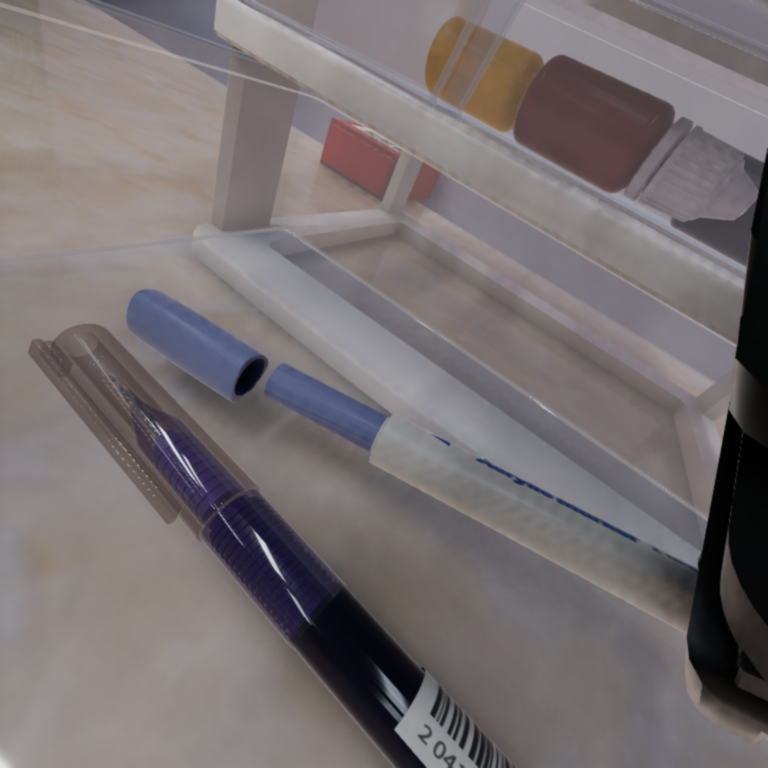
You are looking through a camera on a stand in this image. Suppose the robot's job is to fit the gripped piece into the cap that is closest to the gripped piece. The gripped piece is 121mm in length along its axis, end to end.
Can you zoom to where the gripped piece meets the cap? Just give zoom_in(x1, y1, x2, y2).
zoom_in(160, 300, 370, 510)
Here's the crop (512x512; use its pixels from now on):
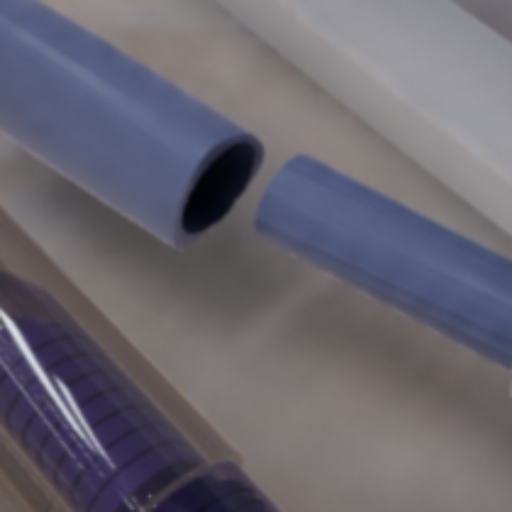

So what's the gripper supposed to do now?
Tilt the gripped piece's tail end 5° toward the bottom of the picture and 4° to the far side, pivoting on its leading end. Shift the gripped piece 2.6 mm toward the bottom of the picture and 3.5 mm to the near side. Then slide it straight in.
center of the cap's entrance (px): (219, 187)
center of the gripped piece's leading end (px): (284, 196)
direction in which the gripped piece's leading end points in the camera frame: [-0.88, -0.44, 0.15]

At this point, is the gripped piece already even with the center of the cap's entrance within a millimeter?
no
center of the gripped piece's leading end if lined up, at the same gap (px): (258, 212)
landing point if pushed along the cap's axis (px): (247, 172)
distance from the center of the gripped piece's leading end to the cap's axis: 4.3 mm
